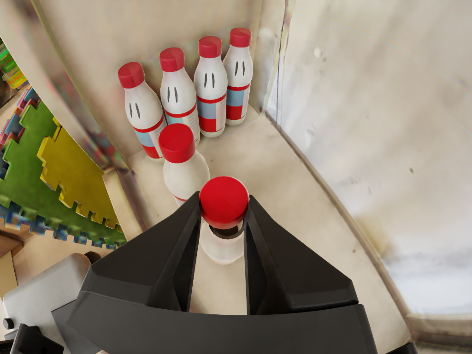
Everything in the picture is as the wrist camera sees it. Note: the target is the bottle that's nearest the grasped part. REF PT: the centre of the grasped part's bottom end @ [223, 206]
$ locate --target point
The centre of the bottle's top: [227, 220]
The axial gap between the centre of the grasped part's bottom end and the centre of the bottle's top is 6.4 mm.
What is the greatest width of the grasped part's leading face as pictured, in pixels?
47
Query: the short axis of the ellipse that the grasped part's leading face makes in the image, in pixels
45
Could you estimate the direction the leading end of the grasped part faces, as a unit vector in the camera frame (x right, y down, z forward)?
[-0.08, 0.40, 0.91]
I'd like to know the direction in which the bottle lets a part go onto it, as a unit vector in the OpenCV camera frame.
[-0.07, 0.42, 0.91]
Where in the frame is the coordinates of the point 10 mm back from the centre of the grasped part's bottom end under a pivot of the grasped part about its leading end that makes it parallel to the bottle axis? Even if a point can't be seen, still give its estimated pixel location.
[223, 200]
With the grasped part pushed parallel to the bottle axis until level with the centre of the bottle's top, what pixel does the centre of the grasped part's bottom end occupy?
[223, 209]
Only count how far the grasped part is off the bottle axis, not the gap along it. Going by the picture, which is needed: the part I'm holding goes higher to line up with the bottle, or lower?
lower
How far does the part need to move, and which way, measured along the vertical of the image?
6 mm toward the bottom
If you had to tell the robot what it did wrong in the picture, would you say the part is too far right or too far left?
I'd say it's too far left.
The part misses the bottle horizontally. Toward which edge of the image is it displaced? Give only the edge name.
left
